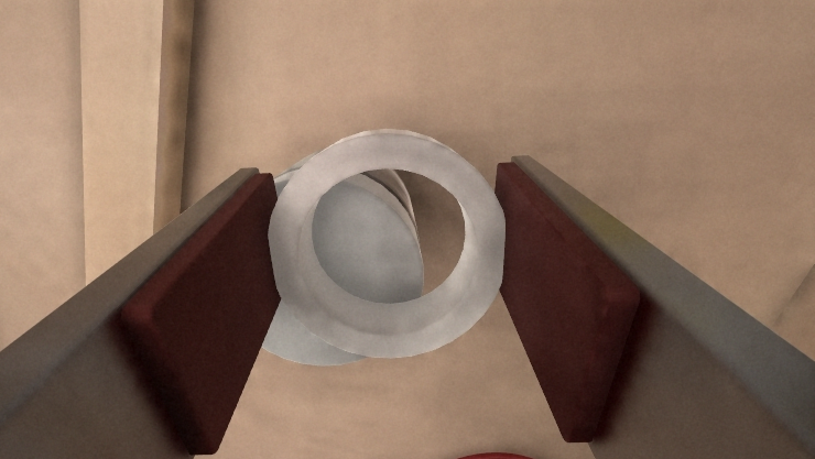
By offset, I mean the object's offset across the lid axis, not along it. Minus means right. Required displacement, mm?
13 mm
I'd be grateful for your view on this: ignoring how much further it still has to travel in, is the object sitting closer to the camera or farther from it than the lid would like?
closer
